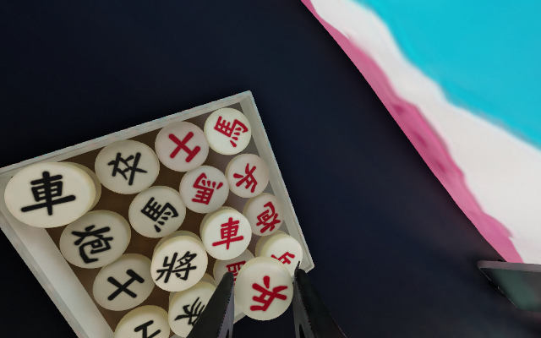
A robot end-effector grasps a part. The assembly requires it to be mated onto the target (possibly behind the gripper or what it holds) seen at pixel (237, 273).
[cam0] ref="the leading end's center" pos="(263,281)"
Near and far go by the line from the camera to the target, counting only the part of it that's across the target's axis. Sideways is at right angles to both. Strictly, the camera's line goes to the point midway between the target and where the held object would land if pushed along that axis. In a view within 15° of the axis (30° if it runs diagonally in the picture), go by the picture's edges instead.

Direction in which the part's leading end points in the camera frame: [-0.02, -0.04, 1.00]
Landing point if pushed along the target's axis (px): (245,255)
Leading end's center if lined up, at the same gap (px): (253,304)

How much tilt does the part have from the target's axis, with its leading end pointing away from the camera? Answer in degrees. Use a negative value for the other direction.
+13

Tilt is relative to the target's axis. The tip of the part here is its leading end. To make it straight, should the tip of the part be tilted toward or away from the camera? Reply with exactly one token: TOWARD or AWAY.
TOWARD

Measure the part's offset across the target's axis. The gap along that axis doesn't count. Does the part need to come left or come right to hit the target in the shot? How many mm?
Left, 9 mm

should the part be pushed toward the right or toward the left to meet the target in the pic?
toward the left

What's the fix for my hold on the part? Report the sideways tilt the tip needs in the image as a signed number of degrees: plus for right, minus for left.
-19°

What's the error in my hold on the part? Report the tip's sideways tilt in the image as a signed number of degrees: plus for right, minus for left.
19°

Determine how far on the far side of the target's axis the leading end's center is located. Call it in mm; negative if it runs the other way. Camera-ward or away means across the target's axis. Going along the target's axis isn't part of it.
-6

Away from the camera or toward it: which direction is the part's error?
Toward the camera.
